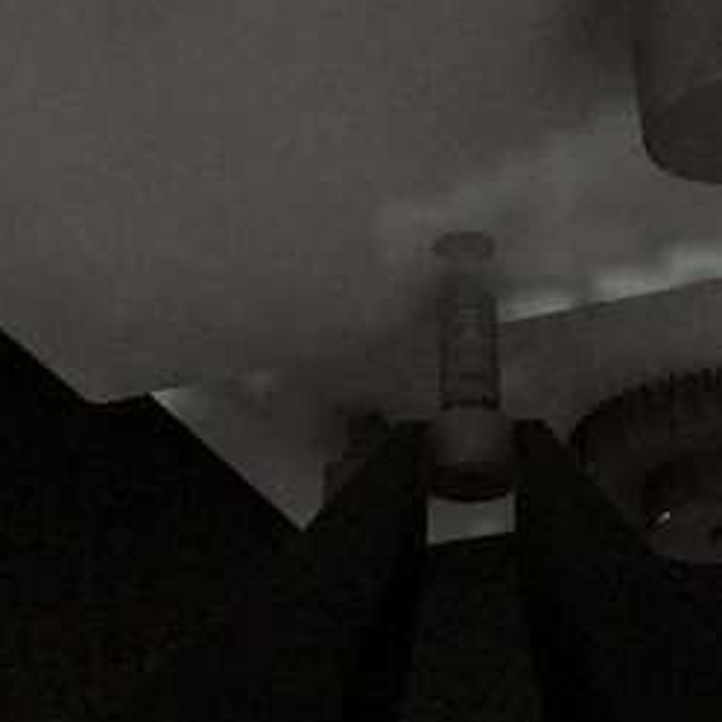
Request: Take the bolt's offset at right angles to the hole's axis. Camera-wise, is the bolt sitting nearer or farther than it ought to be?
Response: farther
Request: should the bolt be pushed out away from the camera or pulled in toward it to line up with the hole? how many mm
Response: pulled in toward the camera, 3.2 mm
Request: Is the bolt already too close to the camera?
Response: No
